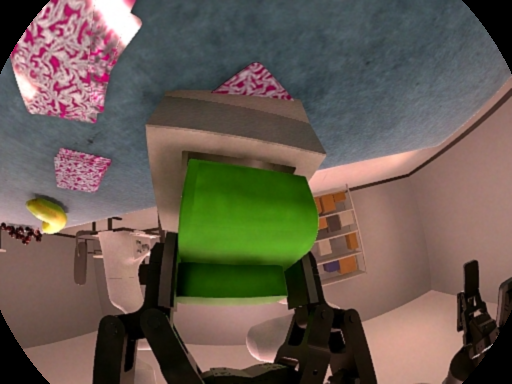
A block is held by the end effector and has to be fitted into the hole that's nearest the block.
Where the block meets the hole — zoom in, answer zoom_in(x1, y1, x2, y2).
zoom_in(140, 40, 400, 300)
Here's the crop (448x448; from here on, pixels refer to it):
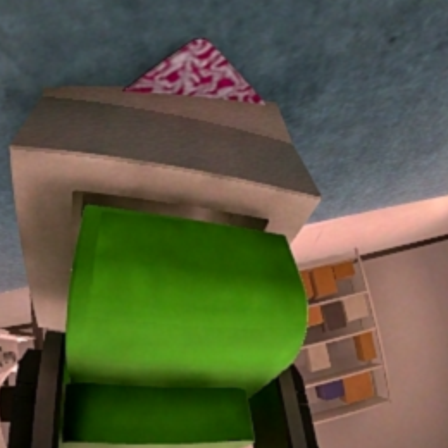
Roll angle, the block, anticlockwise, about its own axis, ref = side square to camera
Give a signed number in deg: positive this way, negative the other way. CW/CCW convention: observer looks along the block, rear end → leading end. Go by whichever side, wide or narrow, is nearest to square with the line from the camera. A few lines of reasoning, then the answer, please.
Across its leading end, its midline runs from (80, 275) to (248, 292)
Square to the camera, that would run from (83, 289) to (254, 280)
So it's rolled about 15° clockwise
Final answer: -15
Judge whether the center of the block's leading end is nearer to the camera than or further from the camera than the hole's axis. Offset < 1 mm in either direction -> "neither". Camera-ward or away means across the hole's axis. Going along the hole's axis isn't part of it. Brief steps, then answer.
Leading end at (168, 285), hole at (156, 269)
Gap along the axis ≈ 10.1 mm
Pushed straight in, it lands at (167, 262)
Its miss has a component of 6.6 px nearer to the camera
Scale that way ≈ 1.68 px/mm
Offset = 6.6 / 1.68 = 3.9 mm
Final answer: nearer
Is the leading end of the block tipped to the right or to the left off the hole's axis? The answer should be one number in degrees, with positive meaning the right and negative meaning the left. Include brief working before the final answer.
Leading end at (168, 285)
50 mm back along its center line: (178, 429)
If it were straight, that would be at (177, 430)
The difference has a component of 1.2 px to the right
At about 3.63 px/mm, that's 1.2 / 3.63 = 0.3 mm
Its rear end leans asin(0.3 / 50) = 0° that way
Final answer: 0
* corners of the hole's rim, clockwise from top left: (72, 189), (270, 219), (210, 318), (72, 306)
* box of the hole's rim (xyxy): [72, 189, 270, 318]
